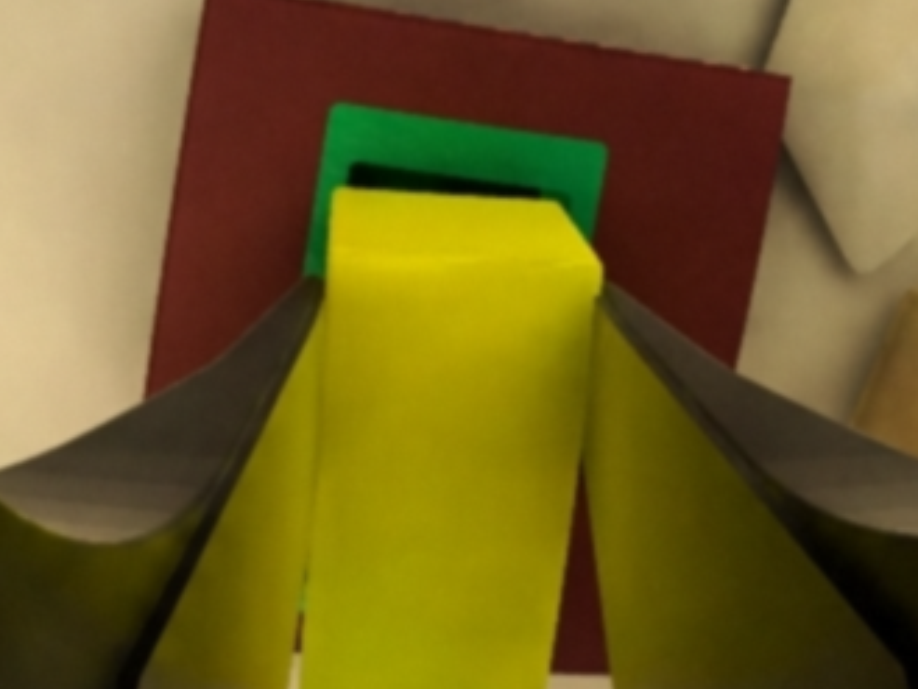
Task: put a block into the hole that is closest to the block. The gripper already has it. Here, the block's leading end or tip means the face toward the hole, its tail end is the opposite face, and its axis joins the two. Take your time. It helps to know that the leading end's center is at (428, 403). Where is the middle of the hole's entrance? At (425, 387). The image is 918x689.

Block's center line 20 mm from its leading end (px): (438, 465)
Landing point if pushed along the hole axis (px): (423, 391)
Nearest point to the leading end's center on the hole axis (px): (430, 400)
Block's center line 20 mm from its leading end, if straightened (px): (448, 457)
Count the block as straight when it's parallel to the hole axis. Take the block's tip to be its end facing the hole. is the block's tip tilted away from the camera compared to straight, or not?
no
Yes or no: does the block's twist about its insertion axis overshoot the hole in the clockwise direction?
No
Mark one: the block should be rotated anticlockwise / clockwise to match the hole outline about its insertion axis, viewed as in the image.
clockwise
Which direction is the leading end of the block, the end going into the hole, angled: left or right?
right
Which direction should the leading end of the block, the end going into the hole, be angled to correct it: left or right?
left
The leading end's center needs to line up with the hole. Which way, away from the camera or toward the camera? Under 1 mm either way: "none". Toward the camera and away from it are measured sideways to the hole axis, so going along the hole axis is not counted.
none
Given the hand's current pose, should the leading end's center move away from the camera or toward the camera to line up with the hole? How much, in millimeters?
Toward, 0.4 mm
